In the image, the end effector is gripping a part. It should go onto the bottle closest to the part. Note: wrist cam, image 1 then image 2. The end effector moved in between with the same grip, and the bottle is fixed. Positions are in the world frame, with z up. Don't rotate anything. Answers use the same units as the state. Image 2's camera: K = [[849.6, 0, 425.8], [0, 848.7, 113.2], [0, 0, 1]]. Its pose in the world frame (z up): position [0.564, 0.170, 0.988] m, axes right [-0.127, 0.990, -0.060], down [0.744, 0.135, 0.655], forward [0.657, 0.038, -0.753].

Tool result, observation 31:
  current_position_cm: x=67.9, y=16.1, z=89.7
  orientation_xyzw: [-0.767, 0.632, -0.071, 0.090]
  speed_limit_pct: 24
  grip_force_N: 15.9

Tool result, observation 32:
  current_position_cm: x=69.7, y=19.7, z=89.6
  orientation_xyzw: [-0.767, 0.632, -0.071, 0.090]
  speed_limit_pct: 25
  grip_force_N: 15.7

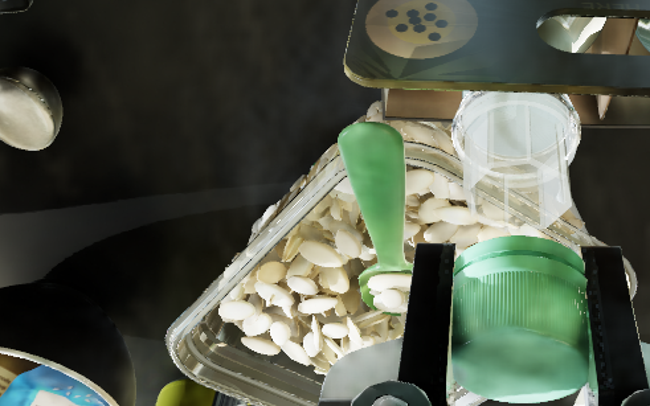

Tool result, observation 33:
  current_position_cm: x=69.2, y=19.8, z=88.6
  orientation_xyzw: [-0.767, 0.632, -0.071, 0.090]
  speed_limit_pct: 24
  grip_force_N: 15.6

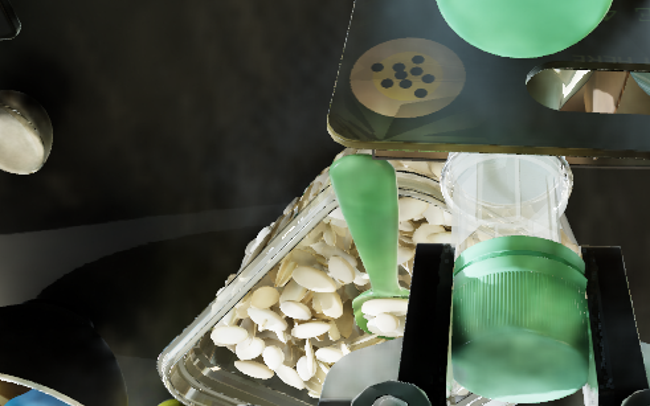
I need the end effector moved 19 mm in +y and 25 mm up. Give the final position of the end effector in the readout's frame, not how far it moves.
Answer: x=69.2, y=21.7, z=91.1

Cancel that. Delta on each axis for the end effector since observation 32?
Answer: x=-0.5, y=0.1, z=-1.0

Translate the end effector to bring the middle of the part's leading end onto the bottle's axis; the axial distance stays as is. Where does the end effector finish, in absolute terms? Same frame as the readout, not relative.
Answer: x=69.0, y=19.5, z=88.6
